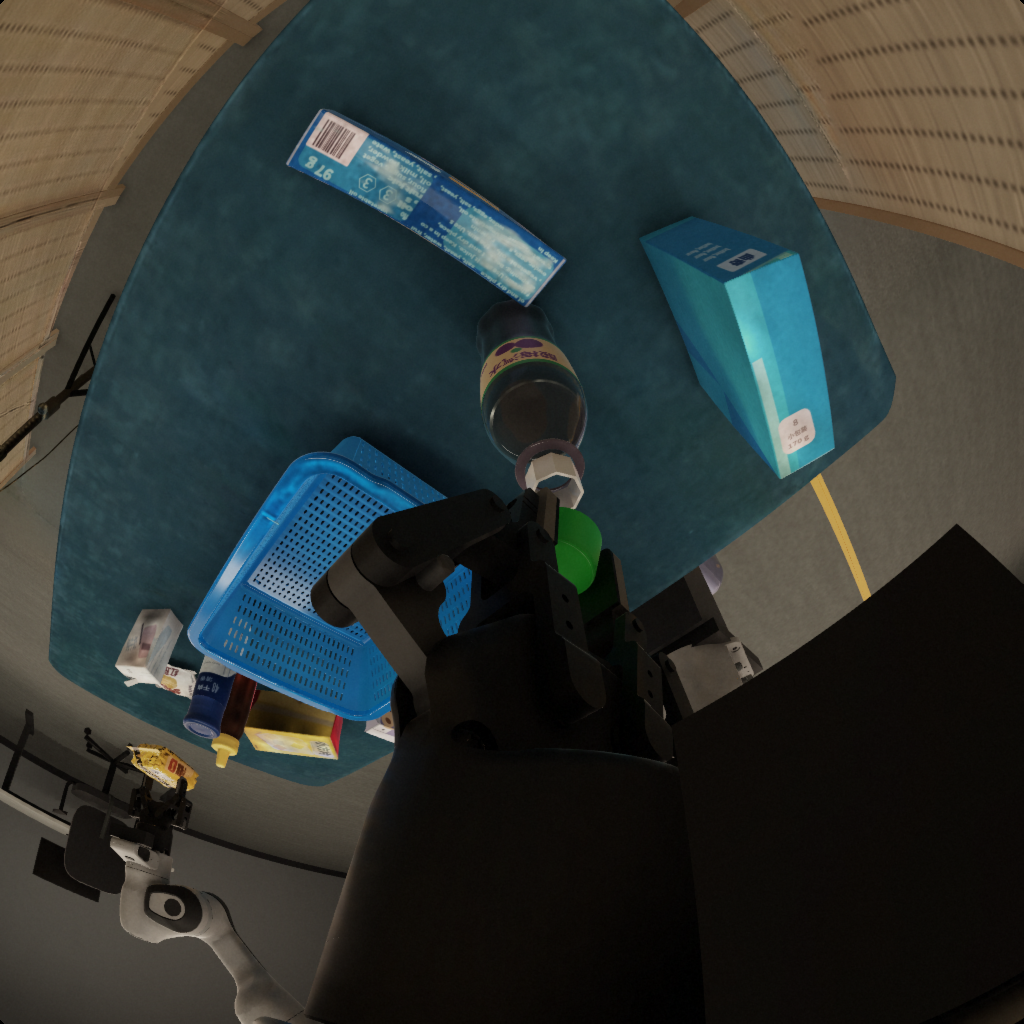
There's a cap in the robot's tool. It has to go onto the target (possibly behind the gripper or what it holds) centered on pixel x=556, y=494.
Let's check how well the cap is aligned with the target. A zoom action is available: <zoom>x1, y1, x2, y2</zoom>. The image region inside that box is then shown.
<zoom>470, 430, 630, 590</zoom>
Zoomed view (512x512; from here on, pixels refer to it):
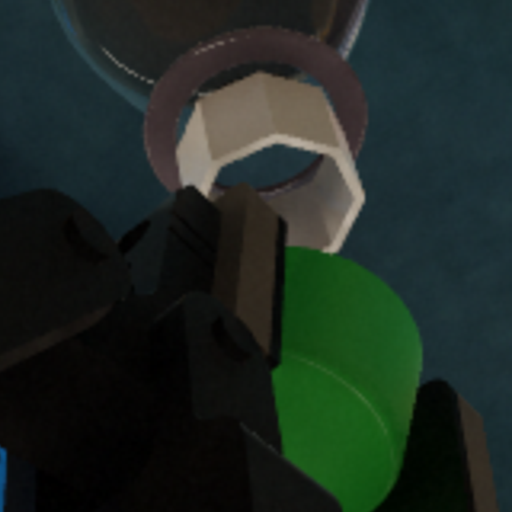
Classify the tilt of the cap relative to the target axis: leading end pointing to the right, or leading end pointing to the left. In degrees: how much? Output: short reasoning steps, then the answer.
Leading end at (300, 347)
10 mm back along its center line: (284, 398)
If it were straight, that would be at (313, 403)
The difference has a component of 26.8 px to the left
At about 8.35 px/mm, that's 26.8 / 8.35 = 3.2 mm
Its tail end leans asin(3.2 / 10) = 19° that way, so its leading end points to the right
=> right, 19°
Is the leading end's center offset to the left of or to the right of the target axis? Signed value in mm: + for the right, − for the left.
-1.5
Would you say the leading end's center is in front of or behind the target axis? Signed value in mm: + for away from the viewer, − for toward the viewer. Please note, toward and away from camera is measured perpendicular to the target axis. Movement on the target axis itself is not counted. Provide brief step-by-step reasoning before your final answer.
Leading end at (300, 347), target at (276, 207)
Gap along the axis ≈ 32.1 mm
Pushed straight on, it lands at (263, 194)
Its miss has a component of 15.9 px toward the viewer
Scale that way ≈ 5.63 px/mm
Offset = 15.9 / 5.63 = 2.8 mm
=> -2.8
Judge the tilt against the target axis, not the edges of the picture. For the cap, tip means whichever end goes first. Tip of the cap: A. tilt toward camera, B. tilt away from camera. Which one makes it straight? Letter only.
A
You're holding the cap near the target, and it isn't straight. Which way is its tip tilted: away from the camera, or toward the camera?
away
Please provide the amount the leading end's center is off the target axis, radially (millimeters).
3.2 mm
